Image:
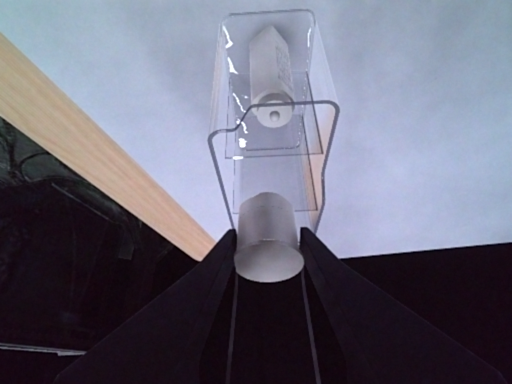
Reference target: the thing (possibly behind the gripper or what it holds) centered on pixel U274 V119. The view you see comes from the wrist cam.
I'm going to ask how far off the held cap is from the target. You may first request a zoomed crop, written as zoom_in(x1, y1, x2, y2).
zoom_in(180, 90, 400, 310)
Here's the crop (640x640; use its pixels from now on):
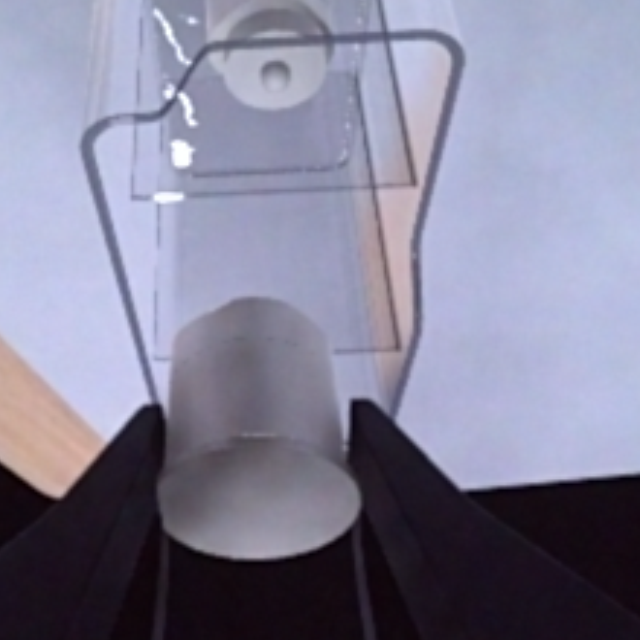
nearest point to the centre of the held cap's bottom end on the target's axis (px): (294, 347)
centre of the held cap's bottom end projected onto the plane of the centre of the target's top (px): (240, 95)
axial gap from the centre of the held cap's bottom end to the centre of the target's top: 55 mm
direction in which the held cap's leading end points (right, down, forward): [0.00, -0.70, 0.72]

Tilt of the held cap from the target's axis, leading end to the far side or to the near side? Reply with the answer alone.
far side

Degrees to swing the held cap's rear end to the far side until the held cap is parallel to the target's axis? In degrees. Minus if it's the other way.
+13.1
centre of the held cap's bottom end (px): (251, 354)
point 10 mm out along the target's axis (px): (278, 126)

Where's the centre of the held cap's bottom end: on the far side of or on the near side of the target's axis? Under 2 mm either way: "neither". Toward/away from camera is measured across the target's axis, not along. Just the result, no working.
neither

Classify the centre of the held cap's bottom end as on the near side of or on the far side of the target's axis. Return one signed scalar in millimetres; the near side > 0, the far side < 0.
-1
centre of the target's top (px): (275, 86)
